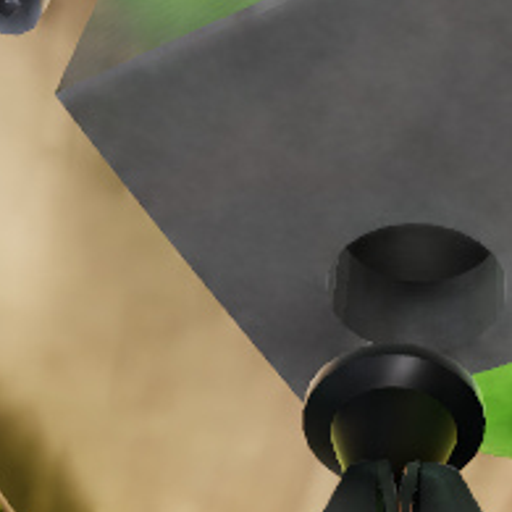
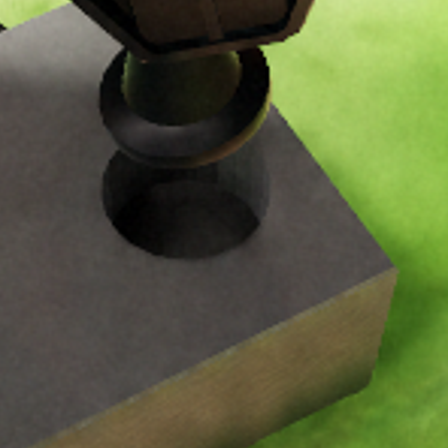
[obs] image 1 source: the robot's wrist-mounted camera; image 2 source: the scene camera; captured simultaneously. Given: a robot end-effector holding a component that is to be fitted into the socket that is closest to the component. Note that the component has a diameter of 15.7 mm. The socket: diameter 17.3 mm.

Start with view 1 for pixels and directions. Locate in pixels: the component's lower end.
x=394, y=406

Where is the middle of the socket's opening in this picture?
x=416, y=291

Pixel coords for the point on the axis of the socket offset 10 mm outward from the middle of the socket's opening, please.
x=413, y=368

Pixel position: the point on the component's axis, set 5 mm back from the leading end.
x=393, y=444

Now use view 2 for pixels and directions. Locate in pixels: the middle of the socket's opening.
x=186, y=188

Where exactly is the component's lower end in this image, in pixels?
x=187, y=106

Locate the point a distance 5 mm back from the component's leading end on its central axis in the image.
x=179, y=69

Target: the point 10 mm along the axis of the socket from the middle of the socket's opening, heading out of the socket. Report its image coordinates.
x=186, y=125

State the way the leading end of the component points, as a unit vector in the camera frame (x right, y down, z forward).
[0.19, 0.40, 0.90]

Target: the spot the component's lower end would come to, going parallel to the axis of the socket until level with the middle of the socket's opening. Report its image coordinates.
x=187, y=200

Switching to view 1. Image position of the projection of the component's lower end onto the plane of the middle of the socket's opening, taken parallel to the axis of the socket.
x=401, y=291

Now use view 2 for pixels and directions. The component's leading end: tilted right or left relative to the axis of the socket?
Right

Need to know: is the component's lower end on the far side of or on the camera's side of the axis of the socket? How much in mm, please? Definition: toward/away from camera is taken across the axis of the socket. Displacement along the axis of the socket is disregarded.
Camera's side, 2 mm

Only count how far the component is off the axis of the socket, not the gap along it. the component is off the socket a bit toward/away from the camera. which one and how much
toward, 2 mm
